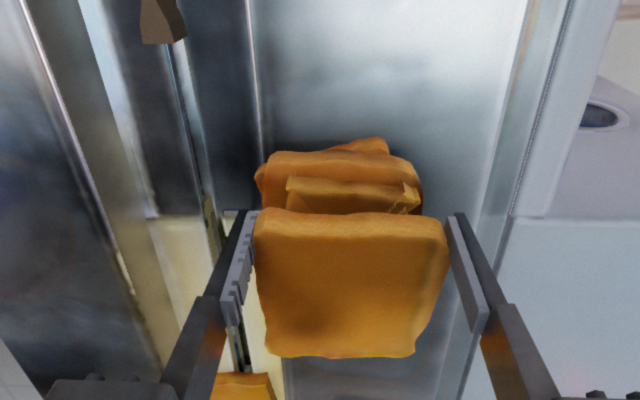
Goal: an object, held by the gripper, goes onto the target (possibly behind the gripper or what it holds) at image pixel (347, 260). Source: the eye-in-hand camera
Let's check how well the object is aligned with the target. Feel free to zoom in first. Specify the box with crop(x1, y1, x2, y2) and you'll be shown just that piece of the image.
crop(230, 100, 530, 400)
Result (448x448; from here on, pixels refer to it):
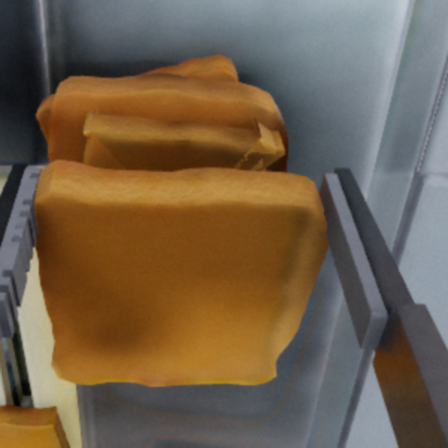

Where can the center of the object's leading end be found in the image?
[171, 273]

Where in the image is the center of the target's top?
[175, 240]

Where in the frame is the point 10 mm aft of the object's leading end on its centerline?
[172, 301]

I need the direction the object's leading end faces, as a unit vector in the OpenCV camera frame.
[0.04, -0.66, 0.75]

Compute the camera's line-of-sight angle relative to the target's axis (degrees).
41

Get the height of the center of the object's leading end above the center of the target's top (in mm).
10.9

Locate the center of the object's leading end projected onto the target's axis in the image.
[176, 264]

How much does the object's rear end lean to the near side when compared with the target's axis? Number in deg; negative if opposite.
-9

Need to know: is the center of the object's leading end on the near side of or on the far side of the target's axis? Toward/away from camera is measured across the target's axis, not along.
Far side

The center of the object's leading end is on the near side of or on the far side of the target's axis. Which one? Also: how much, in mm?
3.8 mm to the far side
